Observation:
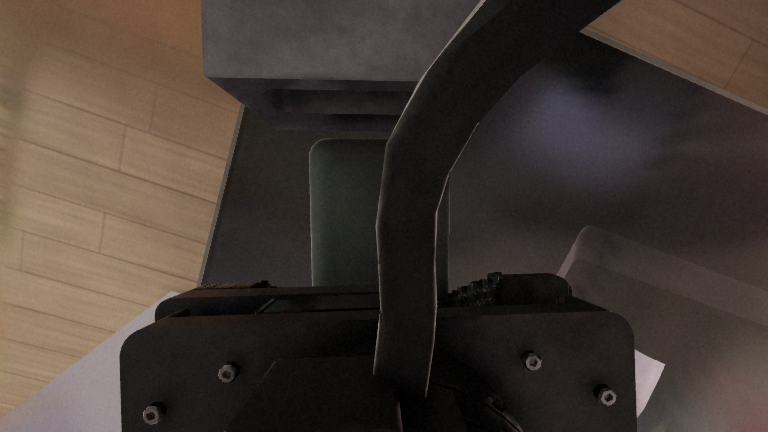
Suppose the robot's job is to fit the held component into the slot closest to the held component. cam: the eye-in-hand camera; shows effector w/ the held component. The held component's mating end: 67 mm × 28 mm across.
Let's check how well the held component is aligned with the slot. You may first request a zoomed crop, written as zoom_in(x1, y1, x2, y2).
zoom_in(220, 0, 570, 350)
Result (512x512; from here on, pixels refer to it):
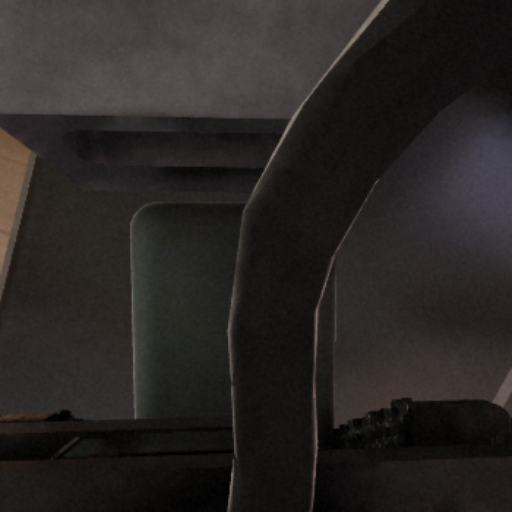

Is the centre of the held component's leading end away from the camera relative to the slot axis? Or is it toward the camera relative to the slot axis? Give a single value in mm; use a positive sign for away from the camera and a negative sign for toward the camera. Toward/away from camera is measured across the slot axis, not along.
15

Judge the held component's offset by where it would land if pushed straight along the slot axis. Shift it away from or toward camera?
Toward

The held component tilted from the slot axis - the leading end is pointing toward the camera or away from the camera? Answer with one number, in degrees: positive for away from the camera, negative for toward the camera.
-1

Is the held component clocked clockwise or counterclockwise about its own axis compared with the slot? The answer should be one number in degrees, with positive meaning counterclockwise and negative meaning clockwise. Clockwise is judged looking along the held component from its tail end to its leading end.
1

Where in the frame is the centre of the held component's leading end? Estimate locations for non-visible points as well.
(234, 205)

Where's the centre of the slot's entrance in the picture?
(189, 151)

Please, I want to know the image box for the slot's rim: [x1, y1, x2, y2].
[48, 129, 318, 168]

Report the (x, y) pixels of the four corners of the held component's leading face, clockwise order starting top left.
(140, 199), (327, 199), (315, 210), (151, 210)

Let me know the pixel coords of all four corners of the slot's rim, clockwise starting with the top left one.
(48, 129), (318, 134), (297, 168), (86, 165)

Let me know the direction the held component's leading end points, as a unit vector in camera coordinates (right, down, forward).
[0.00, -1.00, -0.08]

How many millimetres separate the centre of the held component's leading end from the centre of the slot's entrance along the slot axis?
13 mm

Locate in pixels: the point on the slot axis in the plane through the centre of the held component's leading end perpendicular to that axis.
(189, 194)
